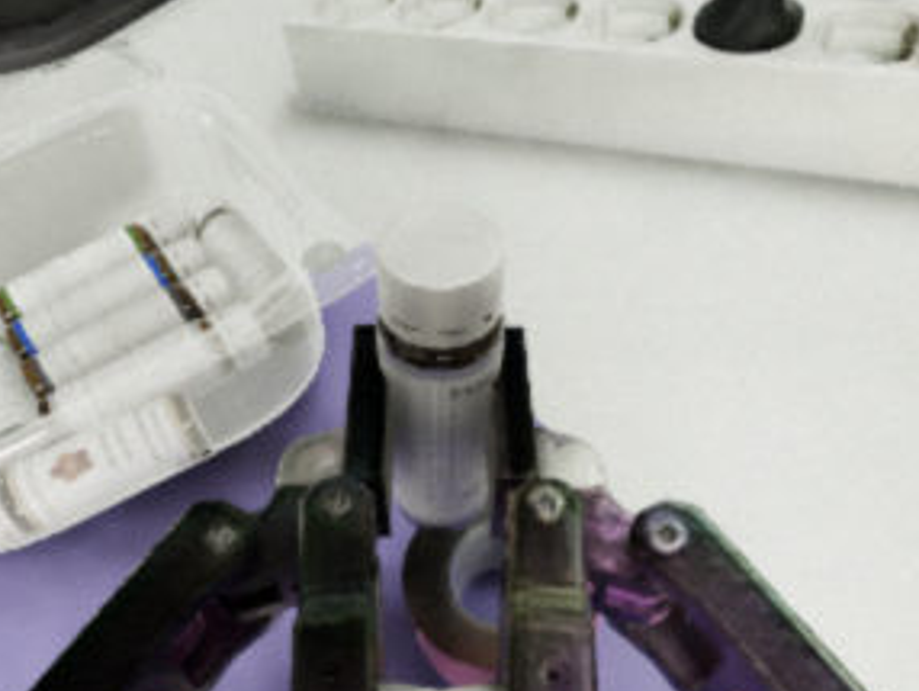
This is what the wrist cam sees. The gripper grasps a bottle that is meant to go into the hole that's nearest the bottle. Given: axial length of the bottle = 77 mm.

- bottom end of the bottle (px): [439, 493]
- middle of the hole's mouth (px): [502, 572]
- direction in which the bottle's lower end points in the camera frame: [0.03, 0.54, 0.84]
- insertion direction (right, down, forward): [0.14, 0.54, 0.83]
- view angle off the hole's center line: 26°
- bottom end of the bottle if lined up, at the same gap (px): [499, 541]
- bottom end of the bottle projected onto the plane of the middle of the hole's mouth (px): [446, 526]

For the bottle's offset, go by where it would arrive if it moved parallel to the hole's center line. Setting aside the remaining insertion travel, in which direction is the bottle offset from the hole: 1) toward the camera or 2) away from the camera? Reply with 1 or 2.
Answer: 2

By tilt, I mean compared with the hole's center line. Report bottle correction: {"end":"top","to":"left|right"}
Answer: {"end":"top","to":"left"}

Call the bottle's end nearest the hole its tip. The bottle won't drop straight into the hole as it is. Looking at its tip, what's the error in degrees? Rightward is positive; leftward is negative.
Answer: -6°

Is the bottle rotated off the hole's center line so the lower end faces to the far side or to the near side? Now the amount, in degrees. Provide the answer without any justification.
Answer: 1° to the far side

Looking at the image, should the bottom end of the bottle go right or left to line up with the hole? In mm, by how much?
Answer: 12.3 mm right
